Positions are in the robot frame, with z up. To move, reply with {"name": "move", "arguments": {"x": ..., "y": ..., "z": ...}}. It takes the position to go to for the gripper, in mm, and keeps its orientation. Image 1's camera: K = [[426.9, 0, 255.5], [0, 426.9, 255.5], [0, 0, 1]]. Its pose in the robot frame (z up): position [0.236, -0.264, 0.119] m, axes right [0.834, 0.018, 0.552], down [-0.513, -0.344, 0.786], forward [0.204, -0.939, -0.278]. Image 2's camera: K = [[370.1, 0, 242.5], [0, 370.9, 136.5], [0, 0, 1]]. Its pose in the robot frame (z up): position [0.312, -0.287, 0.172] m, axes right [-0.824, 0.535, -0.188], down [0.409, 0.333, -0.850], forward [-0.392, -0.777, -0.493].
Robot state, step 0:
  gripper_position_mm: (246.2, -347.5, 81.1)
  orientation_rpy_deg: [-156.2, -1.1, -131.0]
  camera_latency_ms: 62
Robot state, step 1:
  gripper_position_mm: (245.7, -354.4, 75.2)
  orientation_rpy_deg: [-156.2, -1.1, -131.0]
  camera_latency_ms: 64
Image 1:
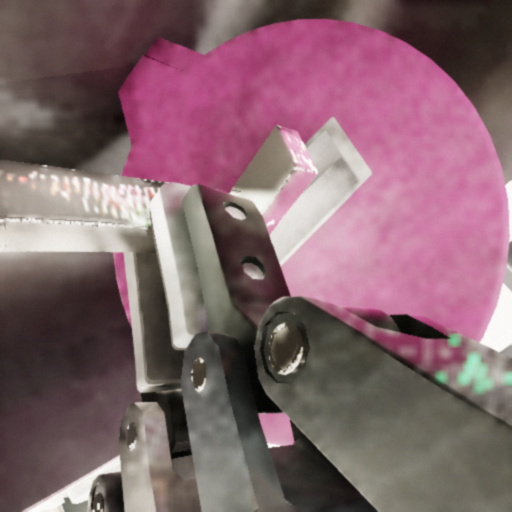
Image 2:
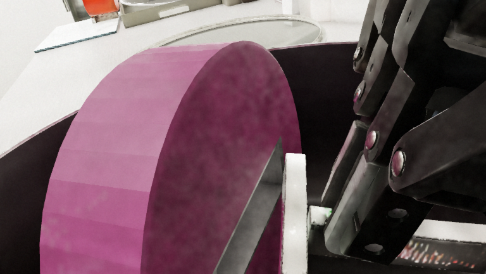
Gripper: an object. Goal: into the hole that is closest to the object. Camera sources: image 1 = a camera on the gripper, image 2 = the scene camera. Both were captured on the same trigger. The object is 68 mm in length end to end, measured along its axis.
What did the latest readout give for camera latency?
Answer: 64 ms
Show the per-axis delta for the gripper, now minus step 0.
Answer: (-0.5, -6.9, -5.9)
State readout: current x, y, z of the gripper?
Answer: (245.7, -354.4, 75.2)
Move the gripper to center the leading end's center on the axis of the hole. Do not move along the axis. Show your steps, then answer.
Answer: Now at (245.7, -354.4, 75.2)
Move by (0.3, 0.2, 0.0)
x: 245.7 + 0.3 = 246.0
y: -354.4 + 0.2 = -354.2
z: 75.2 + 0.0 = 75.2
Answer: {"name": "move", "arguments": {"x": 246.0, "y": -354.2, "z": 75.2}}
